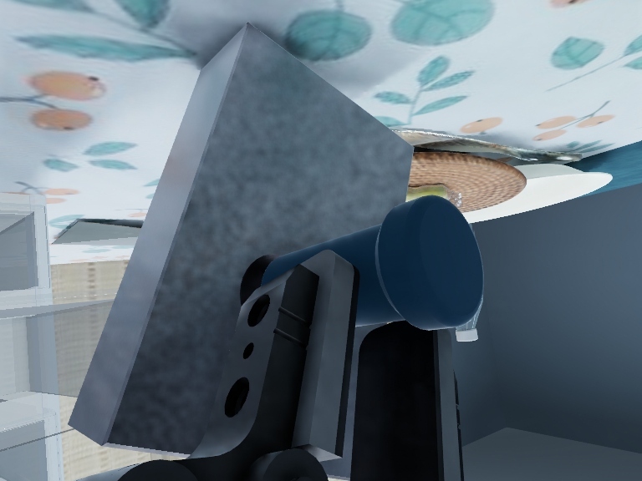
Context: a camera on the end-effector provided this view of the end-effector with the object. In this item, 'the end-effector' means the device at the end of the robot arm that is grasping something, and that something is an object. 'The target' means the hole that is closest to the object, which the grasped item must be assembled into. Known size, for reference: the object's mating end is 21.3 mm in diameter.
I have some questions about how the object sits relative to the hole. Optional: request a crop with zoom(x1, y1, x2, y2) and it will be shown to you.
zoom(210, 70, 520, 380)
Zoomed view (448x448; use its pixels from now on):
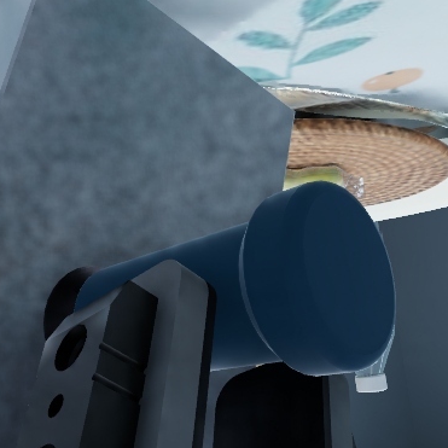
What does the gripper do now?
Swing the object's back end 4 degrees down in the image and 6 degrees toward the camera, pivoting on its leading end. Then slide it straight in.
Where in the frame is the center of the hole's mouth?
(96, 325)
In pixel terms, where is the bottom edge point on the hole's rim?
(103, 385)
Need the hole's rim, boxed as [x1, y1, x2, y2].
[43, 265, 143, 385]
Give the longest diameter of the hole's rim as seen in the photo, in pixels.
120 px
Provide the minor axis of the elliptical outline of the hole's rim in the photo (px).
99 px
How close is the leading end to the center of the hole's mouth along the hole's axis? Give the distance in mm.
7.0 mm
